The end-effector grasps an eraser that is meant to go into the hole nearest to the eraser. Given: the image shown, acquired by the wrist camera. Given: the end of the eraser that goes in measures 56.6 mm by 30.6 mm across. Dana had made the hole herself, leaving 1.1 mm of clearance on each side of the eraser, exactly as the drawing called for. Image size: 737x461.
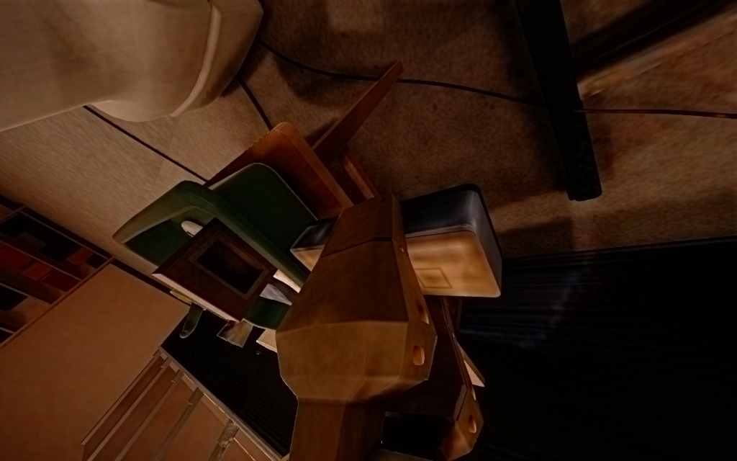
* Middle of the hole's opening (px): [233, 265]
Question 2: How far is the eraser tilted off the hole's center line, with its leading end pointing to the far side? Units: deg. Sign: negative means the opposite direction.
1
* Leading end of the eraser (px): [320, 257]
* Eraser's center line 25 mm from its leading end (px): [340, 256]
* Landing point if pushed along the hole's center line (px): [257, 263]
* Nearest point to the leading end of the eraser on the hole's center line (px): [295, 260]
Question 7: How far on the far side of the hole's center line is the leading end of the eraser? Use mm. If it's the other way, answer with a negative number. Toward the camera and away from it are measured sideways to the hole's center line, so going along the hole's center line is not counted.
24.7
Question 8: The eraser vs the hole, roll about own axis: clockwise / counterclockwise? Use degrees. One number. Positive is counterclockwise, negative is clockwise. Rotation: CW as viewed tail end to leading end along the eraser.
0
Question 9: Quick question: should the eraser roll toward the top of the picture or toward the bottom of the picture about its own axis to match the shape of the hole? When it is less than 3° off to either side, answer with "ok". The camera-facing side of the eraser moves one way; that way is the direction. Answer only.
ok
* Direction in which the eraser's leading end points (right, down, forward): [-0.77, 0.13, 0.62]
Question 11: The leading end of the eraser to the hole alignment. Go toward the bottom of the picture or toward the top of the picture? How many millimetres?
0.1 mm down
